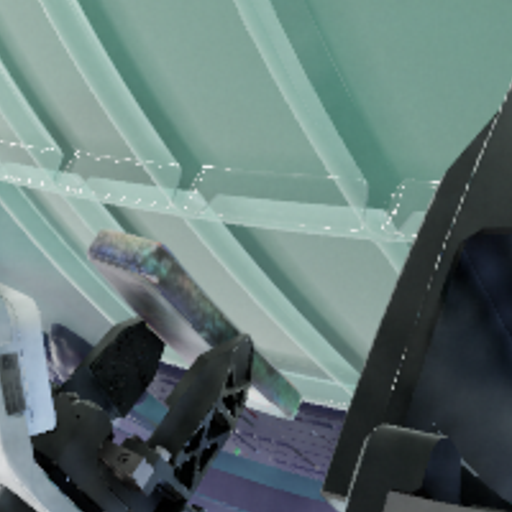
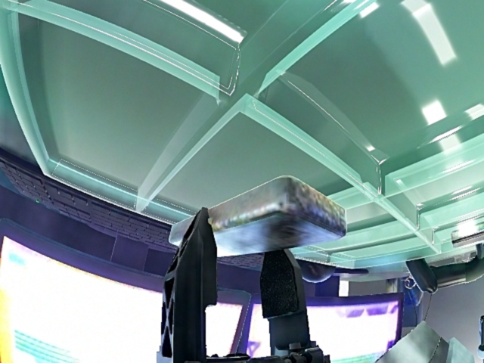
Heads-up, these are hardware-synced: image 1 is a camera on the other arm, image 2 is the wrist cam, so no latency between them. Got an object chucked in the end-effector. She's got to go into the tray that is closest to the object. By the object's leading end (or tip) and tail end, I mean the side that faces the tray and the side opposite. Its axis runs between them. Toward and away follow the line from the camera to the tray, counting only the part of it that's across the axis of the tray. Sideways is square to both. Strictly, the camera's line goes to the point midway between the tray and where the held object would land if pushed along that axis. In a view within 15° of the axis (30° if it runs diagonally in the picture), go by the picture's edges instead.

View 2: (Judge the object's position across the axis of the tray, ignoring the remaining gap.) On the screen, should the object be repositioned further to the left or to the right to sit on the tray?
It should be repositioned further to the left.

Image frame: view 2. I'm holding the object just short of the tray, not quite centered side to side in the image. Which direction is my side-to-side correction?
Leftward.

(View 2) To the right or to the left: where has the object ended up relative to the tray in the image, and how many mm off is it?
To the right, 9.5 mm

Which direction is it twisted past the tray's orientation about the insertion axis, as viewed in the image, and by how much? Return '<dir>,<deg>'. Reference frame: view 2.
clockwise,2

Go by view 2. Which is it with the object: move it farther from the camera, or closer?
Move it farther from the camera, 6.4 mm.
